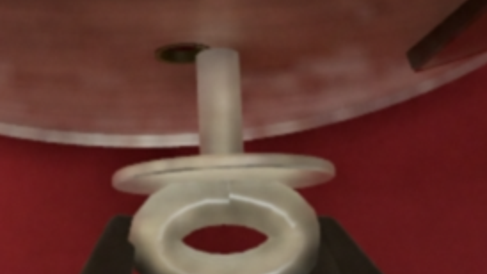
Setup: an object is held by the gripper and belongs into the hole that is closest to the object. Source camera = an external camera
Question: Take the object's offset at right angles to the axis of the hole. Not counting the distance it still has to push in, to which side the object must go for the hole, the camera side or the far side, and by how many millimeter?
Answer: To the far side, 3.2 mm.
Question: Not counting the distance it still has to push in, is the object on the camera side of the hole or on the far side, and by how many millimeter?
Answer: On the camera side, 3.2 mm.
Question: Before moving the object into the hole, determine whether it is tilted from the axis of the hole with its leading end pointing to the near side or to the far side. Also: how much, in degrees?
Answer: 0.7 degrees to the far side
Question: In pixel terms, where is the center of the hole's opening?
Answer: (183, 55)
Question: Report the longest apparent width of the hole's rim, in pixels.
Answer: 46
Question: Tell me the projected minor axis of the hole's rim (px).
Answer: 15
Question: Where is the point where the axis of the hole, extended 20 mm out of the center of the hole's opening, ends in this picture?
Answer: (191, 204)
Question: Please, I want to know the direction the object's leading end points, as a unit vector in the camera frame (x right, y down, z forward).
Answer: [-0.04, -0.98, 0.19]
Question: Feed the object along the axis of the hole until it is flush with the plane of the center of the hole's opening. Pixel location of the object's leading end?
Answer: (216, 45)
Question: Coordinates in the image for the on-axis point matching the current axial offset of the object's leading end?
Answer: (183, 65)
